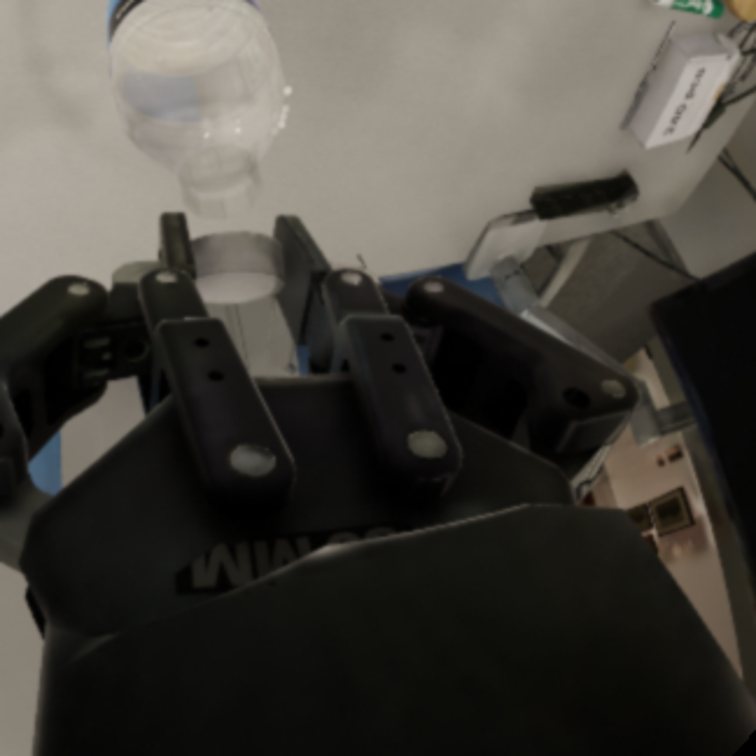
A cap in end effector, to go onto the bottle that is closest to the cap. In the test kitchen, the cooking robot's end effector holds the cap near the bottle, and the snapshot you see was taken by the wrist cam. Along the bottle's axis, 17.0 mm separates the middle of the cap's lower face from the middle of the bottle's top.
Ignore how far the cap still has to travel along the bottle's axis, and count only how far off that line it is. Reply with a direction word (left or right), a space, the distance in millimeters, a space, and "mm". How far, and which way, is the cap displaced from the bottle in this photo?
left 1 mm

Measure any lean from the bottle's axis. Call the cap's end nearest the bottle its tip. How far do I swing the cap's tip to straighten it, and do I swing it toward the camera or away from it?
12°, away from the camera

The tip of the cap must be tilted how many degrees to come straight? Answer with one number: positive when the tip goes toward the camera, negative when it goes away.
-12°

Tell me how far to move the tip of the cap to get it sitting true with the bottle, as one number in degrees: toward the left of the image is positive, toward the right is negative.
8°

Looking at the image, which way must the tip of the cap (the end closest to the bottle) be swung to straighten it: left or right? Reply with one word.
left

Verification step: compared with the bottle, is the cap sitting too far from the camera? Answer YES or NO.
YES

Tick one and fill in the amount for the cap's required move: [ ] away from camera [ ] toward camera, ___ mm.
Toward camera, 3 mm
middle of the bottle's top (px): (223,195)
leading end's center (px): (230,249)
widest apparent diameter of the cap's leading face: 104 px
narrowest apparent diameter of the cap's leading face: 37 px
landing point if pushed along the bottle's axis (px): (220,203)
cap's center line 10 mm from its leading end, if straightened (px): (236,279)
